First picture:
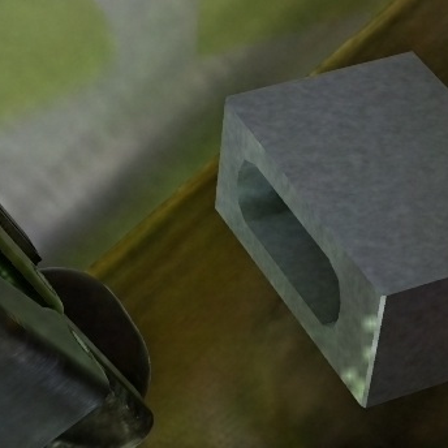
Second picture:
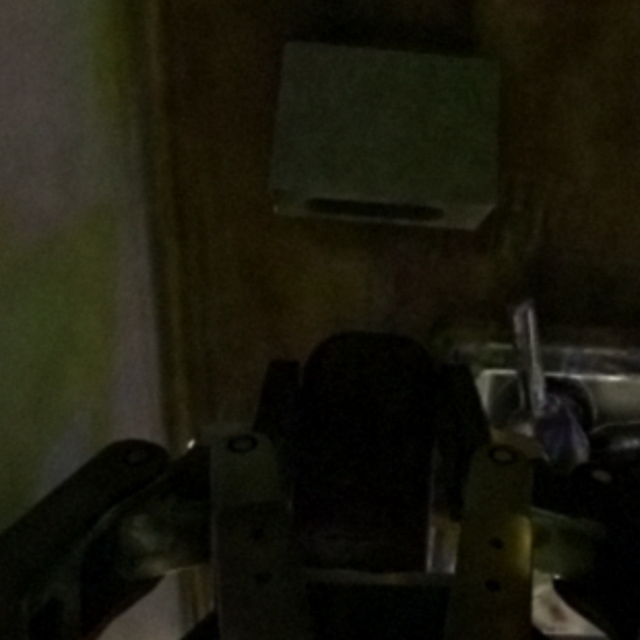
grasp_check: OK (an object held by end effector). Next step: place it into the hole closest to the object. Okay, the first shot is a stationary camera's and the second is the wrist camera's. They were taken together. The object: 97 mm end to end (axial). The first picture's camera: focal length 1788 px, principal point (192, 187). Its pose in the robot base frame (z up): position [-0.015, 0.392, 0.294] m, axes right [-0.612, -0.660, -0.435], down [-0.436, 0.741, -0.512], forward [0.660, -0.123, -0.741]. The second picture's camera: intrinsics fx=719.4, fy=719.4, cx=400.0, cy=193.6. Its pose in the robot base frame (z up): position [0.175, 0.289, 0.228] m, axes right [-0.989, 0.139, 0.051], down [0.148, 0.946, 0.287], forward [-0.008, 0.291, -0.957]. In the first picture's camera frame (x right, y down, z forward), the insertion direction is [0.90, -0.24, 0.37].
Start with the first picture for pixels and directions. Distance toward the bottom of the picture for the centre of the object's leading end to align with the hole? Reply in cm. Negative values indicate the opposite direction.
-0.6
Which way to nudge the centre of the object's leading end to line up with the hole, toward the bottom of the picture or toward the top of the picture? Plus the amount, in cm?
up, 0.6 cm
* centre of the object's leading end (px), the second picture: (373, 331)
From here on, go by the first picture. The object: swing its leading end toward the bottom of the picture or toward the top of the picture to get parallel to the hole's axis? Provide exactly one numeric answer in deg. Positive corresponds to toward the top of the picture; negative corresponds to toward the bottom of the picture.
-8.1
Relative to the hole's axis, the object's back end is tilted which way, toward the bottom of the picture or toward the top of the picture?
down
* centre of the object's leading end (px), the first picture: (131, 322)
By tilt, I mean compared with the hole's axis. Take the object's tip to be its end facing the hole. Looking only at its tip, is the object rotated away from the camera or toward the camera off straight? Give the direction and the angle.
Toward the camera, 8.5°
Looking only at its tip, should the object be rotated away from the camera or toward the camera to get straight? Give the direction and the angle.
Away from the camera, 8.5°
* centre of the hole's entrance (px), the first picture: (286, 241)
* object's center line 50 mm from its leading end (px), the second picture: (359, 527)
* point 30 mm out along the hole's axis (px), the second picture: (366, 323)
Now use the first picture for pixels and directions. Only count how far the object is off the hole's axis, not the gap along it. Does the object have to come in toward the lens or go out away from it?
in
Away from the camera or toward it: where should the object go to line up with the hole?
Toward it
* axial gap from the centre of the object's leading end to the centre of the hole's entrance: 3.1 cm
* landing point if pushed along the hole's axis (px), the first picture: (289, 276)
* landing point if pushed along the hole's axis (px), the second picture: (381, 216)
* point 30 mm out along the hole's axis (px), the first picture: (133, 285)
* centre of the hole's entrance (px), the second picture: (374, 210)
